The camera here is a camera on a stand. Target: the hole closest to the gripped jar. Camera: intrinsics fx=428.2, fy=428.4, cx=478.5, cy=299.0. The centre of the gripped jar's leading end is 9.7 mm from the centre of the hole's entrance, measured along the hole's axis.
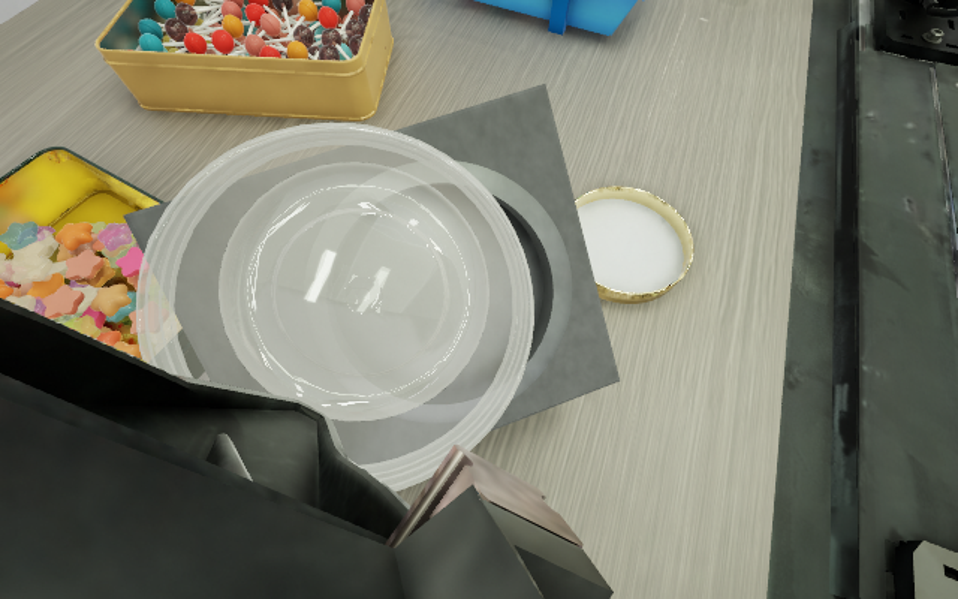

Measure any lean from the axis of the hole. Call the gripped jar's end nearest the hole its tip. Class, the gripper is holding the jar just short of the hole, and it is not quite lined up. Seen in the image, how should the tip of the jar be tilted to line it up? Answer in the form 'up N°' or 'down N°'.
up 4°

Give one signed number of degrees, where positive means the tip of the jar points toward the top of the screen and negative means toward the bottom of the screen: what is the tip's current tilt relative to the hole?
-4
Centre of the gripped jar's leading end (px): [363, 293]
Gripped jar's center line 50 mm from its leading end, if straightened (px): [343, 338]
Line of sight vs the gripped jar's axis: 7°
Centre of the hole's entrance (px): [445, 300]
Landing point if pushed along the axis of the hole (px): [366, 288]

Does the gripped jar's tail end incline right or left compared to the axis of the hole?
Right

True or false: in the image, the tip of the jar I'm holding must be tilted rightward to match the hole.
True
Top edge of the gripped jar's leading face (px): [357, 174]

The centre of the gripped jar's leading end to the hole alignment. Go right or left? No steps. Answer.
Right

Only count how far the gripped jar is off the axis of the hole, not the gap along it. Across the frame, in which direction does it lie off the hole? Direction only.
left
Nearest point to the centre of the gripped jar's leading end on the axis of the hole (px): [447, 306]

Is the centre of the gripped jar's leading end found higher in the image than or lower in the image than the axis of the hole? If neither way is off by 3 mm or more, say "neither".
Higher

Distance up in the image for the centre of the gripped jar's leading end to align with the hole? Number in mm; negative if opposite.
-5.3
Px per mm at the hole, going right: 2.7
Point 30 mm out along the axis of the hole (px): [454, 321]
